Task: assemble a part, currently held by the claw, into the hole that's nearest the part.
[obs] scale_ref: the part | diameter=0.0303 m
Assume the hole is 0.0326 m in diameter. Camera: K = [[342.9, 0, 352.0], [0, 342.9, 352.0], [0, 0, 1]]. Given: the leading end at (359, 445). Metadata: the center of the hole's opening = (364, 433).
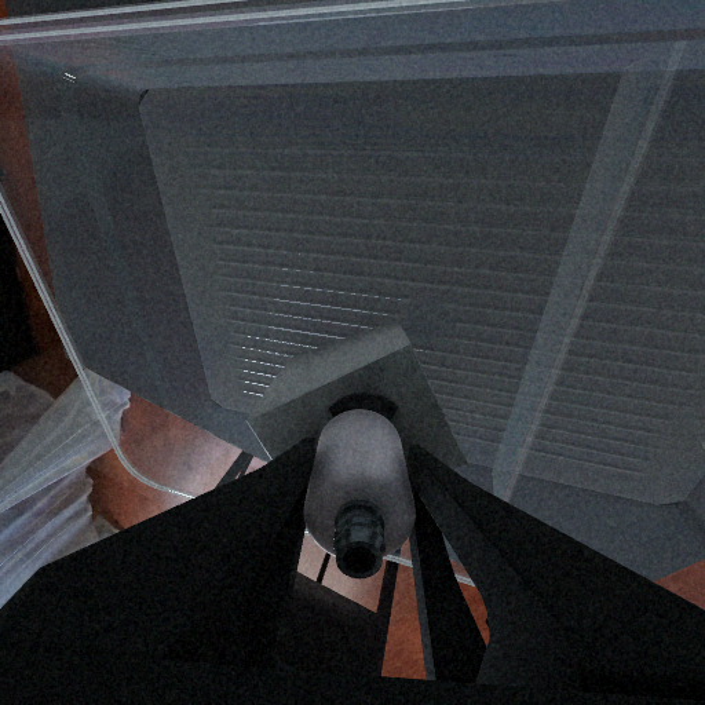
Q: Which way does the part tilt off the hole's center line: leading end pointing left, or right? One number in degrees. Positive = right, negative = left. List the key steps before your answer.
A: Leading end at (359, 445)
50 mm back along its center line: (359, 558)
If it were straight, that would be at (361, 560)
The difference has a component of 1.9 px left
At about 4.32 px/mm, that's 1.9 / 4.32 = 0.4 mm
Its back end leans asin(0.4 / 50) = 0° that way
=> 0

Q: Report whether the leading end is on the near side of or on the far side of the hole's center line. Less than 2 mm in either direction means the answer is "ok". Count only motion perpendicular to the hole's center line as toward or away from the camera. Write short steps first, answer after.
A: Leading end at (359, 445), hole at (364, 433)
Gap along the axis ≈ 1.2 mm
Pushed straight in, it lands at (359, 443)
Its miss has a component of 10.3 px to the far side
Scale that way ≈ 2.39 px/mm
Offset = 10.3 / 2.39 = 4.3 mm
=> far side
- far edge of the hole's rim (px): (365, 471)
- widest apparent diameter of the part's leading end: 81 px
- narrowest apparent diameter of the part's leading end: 72 px
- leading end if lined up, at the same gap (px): (364, 434)
